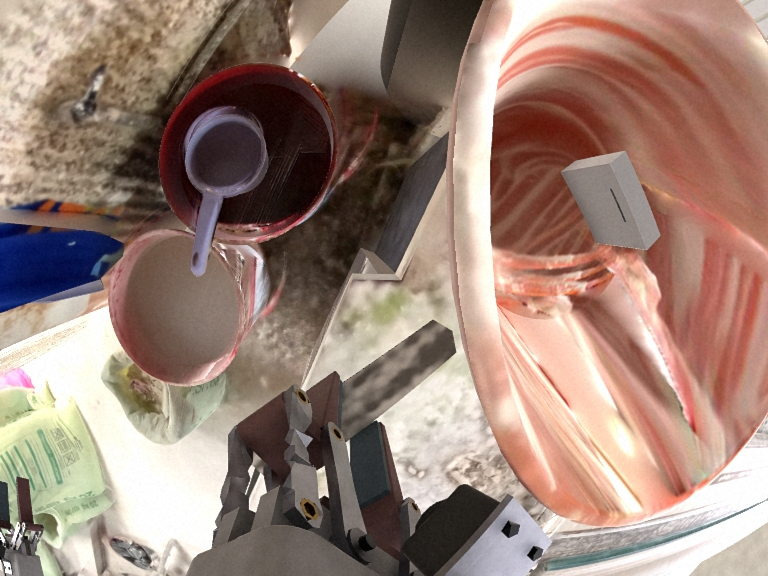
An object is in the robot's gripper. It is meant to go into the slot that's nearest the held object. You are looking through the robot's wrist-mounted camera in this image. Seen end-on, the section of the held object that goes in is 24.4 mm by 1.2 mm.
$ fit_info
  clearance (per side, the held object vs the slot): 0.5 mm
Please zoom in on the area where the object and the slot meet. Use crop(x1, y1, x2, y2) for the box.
crop(250, 30, 710, 490)
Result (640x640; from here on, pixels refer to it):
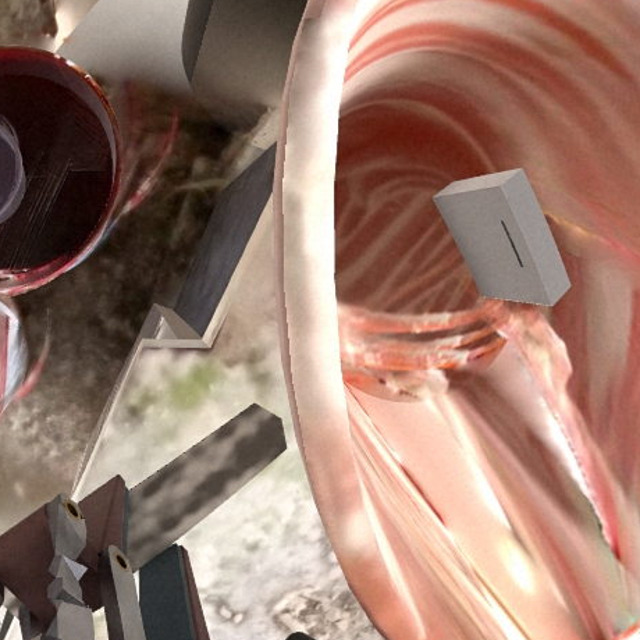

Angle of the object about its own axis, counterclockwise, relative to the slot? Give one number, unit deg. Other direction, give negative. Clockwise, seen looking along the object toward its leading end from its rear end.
+1

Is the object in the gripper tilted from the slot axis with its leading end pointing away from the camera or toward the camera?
away

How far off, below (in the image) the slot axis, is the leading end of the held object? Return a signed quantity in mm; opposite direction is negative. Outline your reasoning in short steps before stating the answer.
Leading end at (281, 418), slot at (512, 244)
Gap along the axis ≈ 137.0 mm
Pushed straight in, it lands at (506, 233)
Its miss has a component of 12.5 px up in the image
Scale that way ≈ 2.14 px/mm
Offset = 12.5 / 2.14 = 5.8 mm
Final answer: -5.8

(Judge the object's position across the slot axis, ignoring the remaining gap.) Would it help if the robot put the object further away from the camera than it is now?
Yes

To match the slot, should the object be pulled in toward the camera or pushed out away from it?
Pushed out

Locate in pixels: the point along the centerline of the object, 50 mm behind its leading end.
(180, 496)

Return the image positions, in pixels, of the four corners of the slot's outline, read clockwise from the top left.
(500, 220), (503, 220), (523, 267), (521, 267)

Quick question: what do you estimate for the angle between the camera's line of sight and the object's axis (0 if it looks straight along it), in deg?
81°

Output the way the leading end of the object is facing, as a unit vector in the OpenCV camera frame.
[0.79, -0.60, 0.07]
